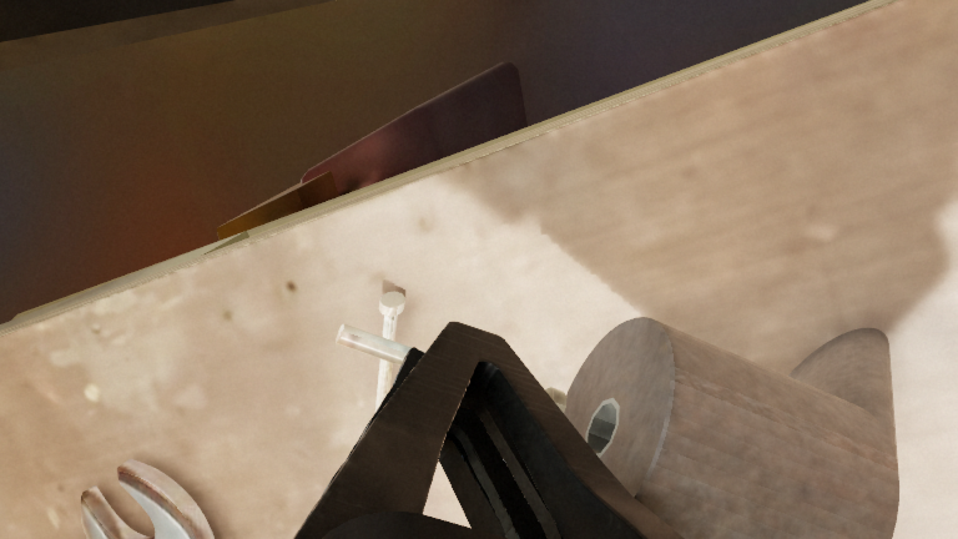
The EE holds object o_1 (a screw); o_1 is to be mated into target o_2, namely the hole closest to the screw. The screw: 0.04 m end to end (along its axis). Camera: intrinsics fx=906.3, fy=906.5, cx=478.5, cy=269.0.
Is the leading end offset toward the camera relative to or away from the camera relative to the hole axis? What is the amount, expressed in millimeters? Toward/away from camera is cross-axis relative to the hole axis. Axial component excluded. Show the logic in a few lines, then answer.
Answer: Leading end at (558, 409), hole at (601, 428)
Gap along the axis ≈ 11.5 mm
Pushed straight in, it lands at (615, 431)
Its miss has a component of 13.9 px toward the camera
Scale that way ≈ 2.45 px/mm
Offset = 13.9 / 2.45 = 5.7 mm
So: Toward, 5.7 mm
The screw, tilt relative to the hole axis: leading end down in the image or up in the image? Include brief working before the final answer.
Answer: Leading end at (558, 409)
30 mm back along its center line: (397, 353)
If it were straight, that would be at (399, 349)
The difference has a component of 5.0 px down in the image
At about 6.11 px/mm, that's 5.0 / 6.11 = 0.8 mm
Its rear end leans asin(0.8 / 30) = 2° that way, so its leading end points up in the image
So: Up
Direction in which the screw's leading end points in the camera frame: [0.91, 0.35, 0.25]
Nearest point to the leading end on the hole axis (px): (546, 407)
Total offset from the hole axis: 5.7 mm
